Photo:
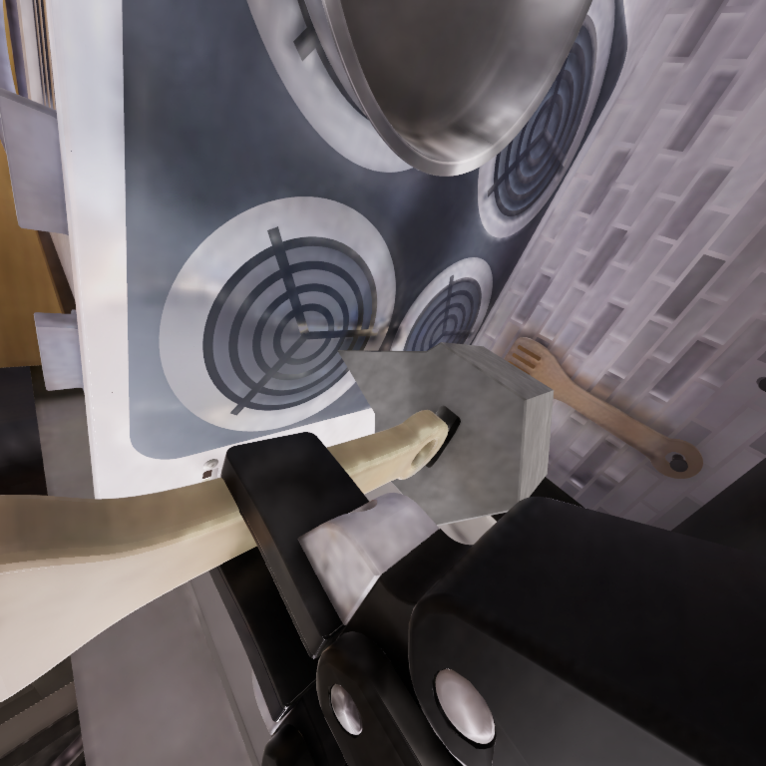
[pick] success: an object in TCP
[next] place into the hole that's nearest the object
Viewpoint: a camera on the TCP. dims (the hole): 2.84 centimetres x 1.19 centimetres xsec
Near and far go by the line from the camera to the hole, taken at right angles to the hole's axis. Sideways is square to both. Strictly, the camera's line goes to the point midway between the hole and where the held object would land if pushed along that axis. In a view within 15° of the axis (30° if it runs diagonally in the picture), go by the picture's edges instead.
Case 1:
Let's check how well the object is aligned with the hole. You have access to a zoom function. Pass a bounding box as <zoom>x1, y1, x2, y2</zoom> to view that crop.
<zoom>300, 340, 500, 540</zoom>
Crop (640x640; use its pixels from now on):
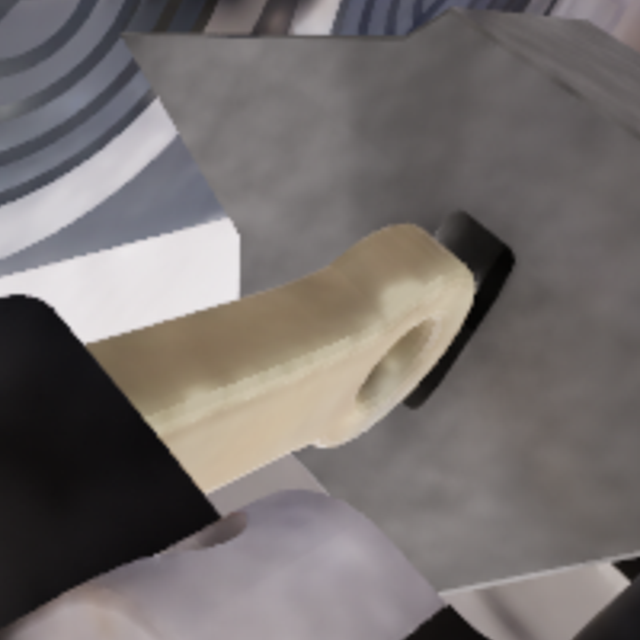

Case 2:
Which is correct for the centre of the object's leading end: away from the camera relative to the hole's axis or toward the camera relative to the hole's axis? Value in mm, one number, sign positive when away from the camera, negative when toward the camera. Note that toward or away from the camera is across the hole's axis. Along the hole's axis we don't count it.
-2.3

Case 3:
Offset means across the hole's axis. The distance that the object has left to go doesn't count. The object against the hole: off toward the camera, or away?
toward the camera

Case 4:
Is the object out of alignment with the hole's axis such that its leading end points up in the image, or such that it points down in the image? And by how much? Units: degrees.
0.8° down
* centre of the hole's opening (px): (435, 312)
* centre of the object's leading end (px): (428, 313)
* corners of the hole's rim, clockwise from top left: (453, 202), (523, 258), (418, 417), (357, 359)
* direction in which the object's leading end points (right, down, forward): [0.65, -0.05, 0.76]
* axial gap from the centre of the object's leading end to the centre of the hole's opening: 5.3 mm
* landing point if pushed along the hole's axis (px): (448, 305)
